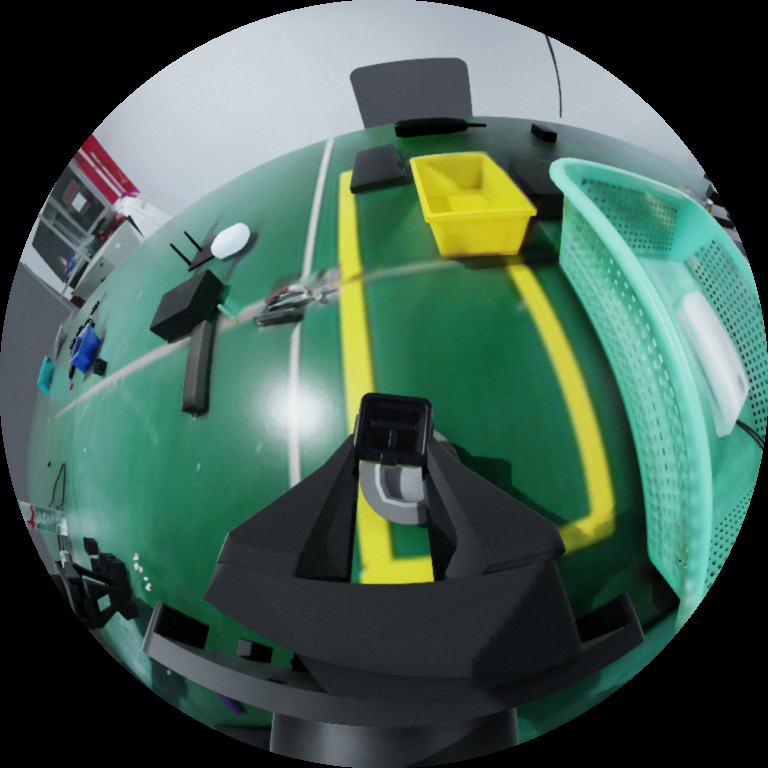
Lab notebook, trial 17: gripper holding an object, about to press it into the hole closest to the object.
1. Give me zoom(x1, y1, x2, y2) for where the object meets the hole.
zoom(290, 370, 460, 540)
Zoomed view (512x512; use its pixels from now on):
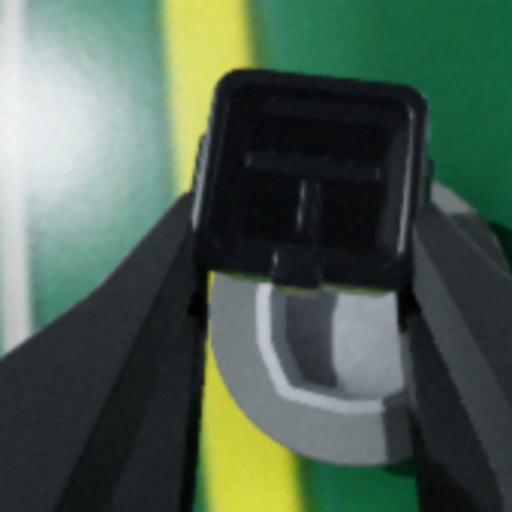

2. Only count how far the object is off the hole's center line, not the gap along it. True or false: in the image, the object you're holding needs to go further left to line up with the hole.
False

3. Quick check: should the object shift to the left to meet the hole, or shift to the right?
It should shift to the right.

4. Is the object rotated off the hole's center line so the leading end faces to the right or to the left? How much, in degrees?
8° left

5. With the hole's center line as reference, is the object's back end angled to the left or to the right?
right

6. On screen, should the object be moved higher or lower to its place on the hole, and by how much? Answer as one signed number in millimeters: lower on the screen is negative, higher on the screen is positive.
-16.4 mm

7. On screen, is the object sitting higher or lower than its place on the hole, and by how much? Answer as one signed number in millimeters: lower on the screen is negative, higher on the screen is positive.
+16.4 mm

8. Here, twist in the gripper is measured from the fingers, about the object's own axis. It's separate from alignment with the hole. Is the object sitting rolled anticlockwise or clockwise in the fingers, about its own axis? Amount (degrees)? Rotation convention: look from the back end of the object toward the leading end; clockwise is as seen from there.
9° clockwise

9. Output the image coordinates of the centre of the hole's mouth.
(358, 314)

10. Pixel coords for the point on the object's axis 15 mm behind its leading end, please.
(313, 188)

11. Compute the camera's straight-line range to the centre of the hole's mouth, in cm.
16.0 cm

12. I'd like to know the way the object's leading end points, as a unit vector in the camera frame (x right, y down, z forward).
[0.06, 0.40, 0.91]

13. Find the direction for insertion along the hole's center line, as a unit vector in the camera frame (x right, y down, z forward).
[0.20, 0.34, 0.92]

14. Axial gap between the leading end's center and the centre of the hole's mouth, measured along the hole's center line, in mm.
Can't tell exactly when looking along the axis: probably 27 to 43 mm. A side view would settle it.

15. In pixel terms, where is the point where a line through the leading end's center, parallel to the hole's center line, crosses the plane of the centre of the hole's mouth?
(342, 233)

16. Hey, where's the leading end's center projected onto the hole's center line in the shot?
(335, 311)
